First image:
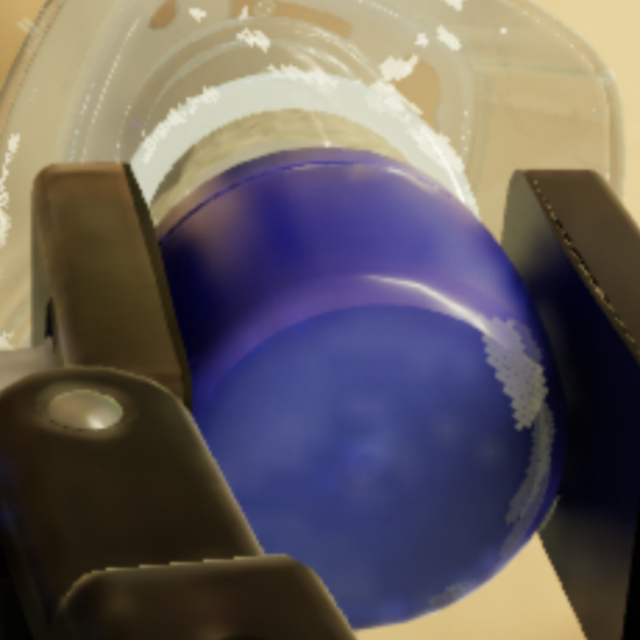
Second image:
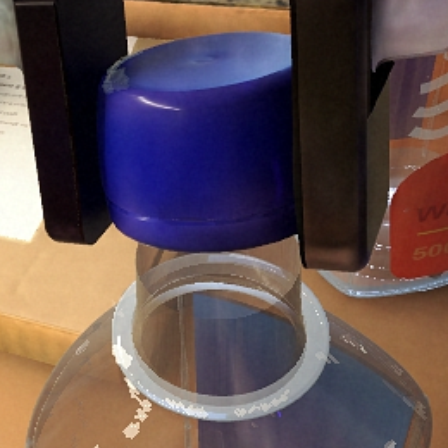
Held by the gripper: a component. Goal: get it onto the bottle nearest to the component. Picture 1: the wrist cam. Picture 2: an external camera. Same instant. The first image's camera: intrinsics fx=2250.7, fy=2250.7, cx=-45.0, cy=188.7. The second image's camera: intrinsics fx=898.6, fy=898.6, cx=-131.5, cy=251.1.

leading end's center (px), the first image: [307, 320]
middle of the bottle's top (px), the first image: [298, 284]
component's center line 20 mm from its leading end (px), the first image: [361, 455]
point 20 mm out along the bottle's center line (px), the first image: [307, 314]
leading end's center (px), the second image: [216, 206]
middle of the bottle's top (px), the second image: [215, 256]
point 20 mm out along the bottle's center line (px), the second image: [214, 159]
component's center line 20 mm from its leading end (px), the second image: [205, 72]
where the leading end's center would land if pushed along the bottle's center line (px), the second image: [216, 247]
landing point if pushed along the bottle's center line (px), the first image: [303, 307]

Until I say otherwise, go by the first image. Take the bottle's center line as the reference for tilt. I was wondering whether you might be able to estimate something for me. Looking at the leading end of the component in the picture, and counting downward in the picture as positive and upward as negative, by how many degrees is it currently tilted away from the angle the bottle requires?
-20°

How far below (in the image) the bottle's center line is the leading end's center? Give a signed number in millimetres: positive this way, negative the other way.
+1.8

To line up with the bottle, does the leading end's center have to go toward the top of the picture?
yes

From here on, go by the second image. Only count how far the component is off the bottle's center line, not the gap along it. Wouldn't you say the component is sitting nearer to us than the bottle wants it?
No

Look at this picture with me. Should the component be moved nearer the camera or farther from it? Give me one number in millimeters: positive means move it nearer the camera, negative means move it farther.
+1.8 mm

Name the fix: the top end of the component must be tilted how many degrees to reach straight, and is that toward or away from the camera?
22 degrees toward the camera
